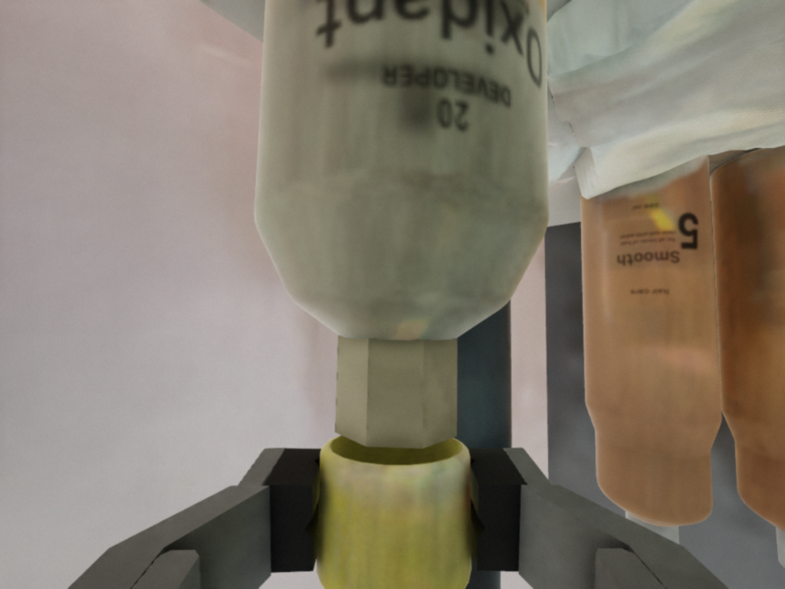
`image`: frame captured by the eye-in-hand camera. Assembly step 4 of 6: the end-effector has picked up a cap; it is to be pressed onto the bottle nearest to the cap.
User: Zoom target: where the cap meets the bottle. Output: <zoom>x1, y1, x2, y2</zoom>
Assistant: <zoom>290, 349, 530, 589</zoom>
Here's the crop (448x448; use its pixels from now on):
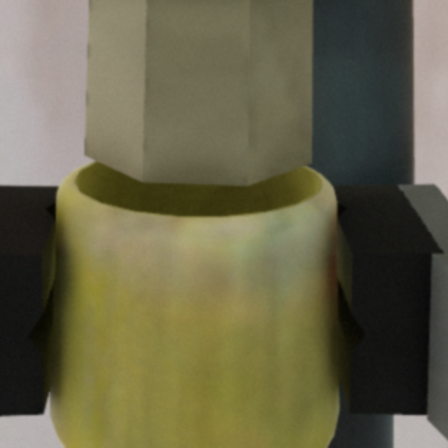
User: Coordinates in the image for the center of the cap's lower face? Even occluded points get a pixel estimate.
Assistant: (196, 176)
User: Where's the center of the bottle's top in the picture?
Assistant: (199, 145)
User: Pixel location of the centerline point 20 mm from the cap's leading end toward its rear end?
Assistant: (195, 354)
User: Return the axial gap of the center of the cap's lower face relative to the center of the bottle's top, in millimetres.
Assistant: 3.8 mm
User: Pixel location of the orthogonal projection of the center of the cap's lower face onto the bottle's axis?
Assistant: (198, 176)
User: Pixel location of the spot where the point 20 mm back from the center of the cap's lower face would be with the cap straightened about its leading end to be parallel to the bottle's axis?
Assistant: (193, 345)
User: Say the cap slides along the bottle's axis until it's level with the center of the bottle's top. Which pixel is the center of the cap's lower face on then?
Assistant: (197, 145)
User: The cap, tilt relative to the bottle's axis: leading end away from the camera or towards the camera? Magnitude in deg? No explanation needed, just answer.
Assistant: Away, 5°
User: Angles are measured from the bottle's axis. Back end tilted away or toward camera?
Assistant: toward
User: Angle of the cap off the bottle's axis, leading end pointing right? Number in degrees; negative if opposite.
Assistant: 0
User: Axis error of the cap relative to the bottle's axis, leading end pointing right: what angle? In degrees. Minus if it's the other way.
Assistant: 0
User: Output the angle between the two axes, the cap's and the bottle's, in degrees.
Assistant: 5°
